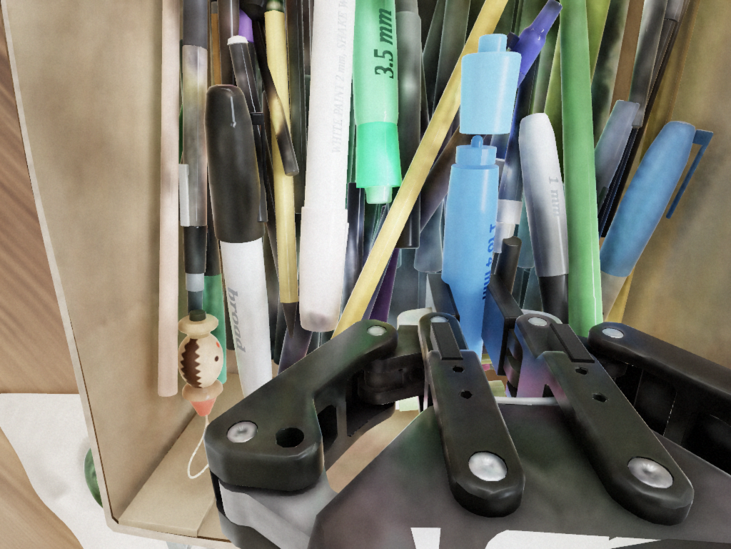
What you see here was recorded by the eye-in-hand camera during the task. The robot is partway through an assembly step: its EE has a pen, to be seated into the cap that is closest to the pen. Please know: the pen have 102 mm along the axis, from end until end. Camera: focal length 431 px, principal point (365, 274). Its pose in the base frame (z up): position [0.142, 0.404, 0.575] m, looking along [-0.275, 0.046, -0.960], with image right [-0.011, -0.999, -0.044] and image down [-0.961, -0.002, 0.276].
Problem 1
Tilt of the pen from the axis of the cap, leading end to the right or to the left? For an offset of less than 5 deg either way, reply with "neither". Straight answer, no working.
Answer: neither

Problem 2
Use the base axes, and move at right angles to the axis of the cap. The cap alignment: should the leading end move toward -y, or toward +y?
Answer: -y

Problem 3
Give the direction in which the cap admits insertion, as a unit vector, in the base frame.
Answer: [0.99, 0.00, 0.10]

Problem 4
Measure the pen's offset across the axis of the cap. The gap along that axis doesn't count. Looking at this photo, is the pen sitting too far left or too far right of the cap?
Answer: It's sitting too far left.

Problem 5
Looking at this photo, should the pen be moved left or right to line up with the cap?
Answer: It should be moved right.

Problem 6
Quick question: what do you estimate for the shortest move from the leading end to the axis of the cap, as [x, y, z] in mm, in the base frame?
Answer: [0.0, -2.2, -0.1]
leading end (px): (477, 135)
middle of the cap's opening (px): (484, 132)
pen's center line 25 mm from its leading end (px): (471, 210)
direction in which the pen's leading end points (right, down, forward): [-0.01, -0.92, -0.38]
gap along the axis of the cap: 0.8 mm
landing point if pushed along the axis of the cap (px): (477, 132)
